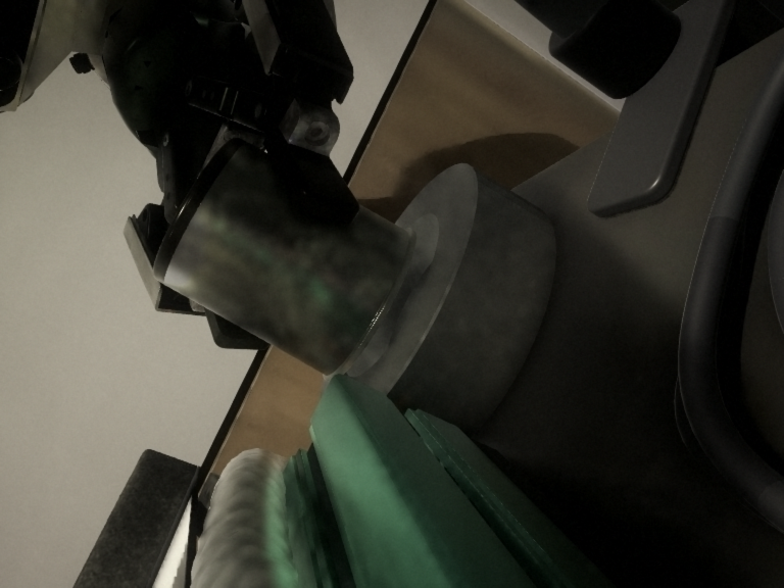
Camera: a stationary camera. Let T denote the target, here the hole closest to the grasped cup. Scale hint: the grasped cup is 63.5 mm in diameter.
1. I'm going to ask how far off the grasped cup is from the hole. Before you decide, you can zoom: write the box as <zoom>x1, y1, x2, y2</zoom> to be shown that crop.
<zoom>100, 40, 550, 490</zoom>
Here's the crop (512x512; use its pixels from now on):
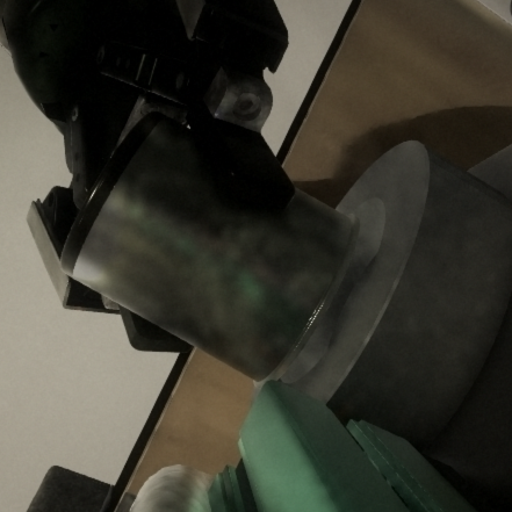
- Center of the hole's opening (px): x=328, y=288
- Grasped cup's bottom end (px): x=308, y=301
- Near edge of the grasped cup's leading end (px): x=327, y=313
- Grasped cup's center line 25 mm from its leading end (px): x=240, y=263
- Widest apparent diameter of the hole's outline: 207 px
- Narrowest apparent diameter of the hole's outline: 55 px
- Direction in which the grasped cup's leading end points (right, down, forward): [0.85, 0.49, 0.21]
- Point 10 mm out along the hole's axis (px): x=301, y=274
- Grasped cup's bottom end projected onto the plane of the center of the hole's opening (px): x=317, y=306
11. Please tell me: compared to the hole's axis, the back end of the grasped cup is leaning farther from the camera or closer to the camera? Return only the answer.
Farther
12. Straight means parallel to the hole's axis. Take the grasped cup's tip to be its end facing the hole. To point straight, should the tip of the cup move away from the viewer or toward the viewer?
away
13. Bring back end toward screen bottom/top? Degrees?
Toward screen bottom, 3°
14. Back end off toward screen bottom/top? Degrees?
Toward screen top, 3°
